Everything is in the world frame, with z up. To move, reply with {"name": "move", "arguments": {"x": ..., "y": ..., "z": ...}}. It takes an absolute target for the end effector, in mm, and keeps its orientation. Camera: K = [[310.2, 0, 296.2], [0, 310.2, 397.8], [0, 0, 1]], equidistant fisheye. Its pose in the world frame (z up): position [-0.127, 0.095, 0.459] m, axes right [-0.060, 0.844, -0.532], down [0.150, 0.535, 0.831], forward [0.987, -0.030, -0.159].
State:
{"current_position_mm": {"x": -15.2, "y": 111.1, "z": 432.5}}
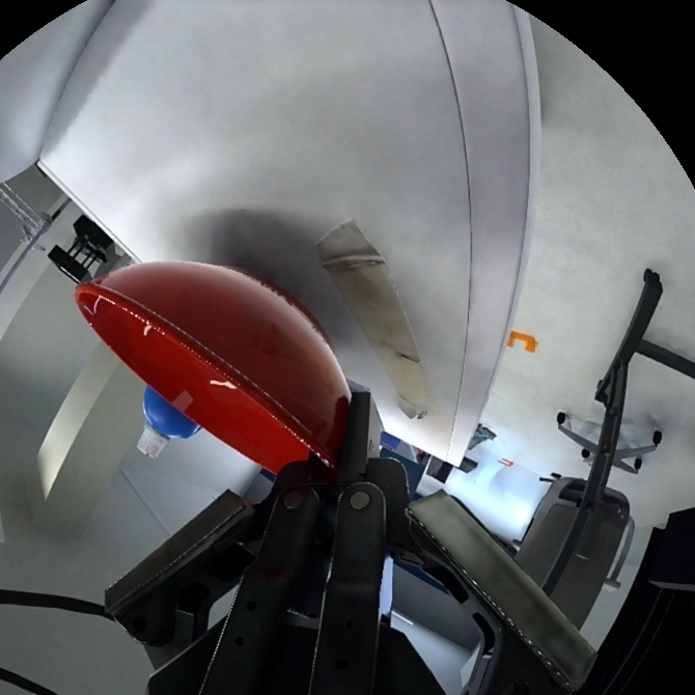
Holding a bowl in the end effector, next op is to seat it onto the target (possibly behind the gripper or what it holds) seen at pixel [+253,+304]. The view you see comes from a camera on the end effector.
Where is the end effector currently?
{"x": -15.2, "y": 111.1, "z": 432.5}
